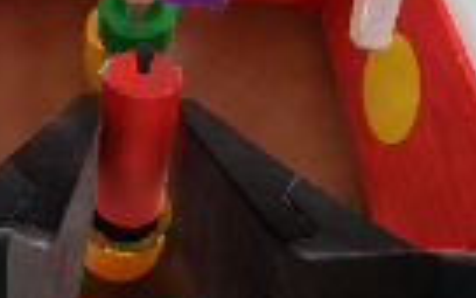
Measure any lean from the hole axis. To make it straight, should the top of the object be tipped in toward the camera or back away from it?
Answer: It should be tipped 20 degrees in toward the camera.

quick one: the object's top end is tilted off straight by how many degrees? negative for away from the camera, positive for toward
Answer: -20°
